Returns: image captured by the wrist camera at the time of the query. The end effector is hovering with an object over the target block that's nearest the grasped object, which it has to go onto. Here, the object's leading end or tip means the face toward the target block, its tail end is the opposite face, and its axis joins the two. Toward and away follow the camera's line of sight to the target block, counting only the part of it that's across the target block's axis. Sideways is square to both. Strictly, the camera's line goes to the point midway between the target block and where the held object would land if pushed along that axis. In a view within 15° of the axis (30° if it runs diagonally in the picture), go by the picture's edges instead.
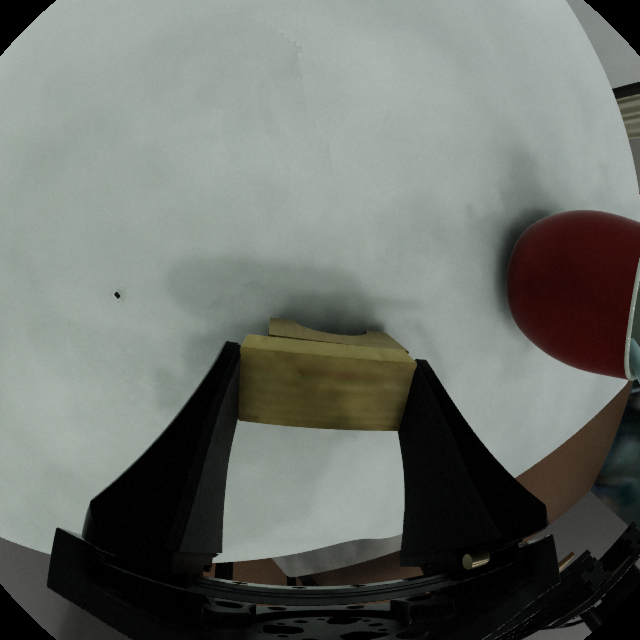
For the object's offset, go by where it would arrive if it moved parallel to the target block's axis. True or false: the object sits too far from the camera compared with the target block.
False
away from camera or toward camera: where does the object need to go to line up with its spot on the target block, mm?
away from camera, 4.9 mm
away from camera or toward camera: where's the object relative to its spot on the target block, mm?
toward camera, 4.9 mm
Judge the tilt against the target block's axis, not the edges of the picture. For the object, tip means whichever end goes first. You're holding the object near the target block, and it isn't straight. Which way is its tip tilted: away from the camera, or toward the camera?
away
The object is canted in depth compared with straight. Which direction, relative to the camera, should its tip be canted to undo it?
Toward the camera
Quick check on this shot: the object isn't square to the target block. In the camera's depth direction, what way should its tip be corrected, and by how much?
Toward the camera, 2°
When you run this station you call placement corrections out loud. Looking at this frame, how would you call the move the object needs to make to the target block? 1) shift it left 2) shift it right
2
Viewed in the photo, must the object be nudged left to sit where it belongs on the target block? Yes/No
No
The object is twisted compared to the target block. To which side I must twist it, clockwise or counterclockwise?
Clockwise
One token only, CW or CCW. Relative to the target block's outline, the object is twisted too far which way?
CCW
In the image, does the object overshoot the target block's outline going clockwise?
No.
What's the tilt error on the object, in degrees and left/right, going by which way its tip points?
3° right
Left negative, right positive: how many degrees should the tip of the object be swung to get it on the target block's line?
-3°
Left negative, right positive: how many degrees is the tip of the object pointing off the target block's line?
3°
